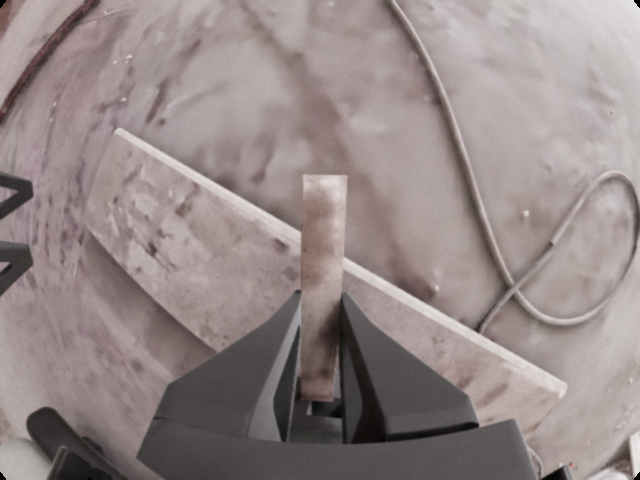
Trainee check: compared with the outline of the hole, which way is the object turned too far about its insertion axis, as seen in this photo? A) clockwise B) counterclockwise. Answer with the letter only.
B

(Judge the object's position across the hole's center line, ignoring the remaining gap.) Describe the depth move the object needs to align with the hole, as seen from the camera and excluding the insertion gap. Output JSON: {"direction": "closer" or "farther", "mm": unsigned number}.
{"direction": "closer", "mm": 10}

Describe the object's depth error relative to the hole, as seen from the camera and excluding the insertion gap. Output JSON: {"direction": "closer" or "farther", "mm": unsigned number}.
{"direction": "farther", "mm": 10}

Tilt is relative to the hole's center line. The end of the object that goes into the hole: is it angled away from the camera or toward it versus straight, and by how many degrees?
Away from the camera, 9°

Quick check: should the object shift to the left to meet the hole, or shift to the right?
It should shift to the right.

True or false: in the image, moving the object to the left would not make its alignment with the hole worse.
False
